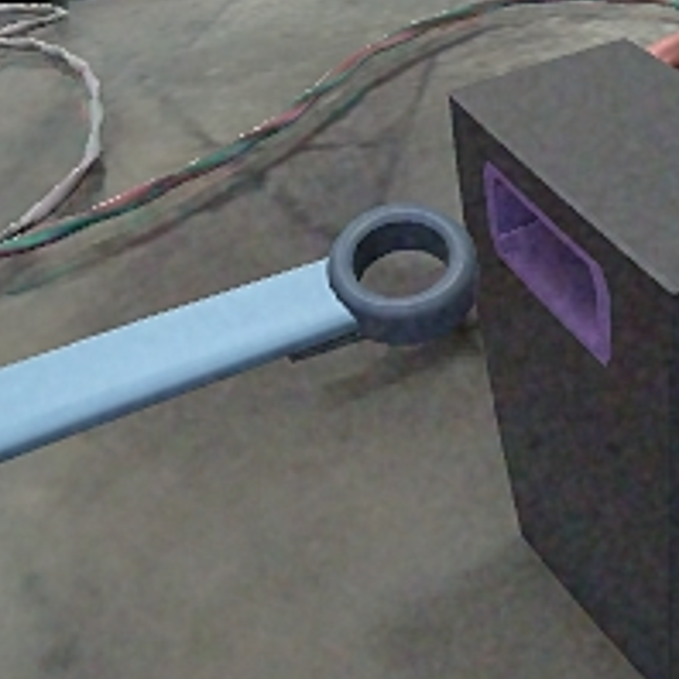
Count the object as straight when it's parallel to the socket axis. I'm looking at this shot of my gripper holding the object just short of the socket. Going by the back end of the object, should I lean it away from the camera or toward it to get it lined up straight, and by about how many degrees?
Toward the camera, 5°

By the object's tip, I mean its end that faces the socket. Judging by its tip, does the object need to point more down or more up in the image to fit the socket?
up

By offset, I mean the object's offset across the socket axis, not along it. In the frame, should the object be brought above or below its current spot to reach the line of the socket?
Below

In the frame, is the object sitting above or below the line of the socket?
Above
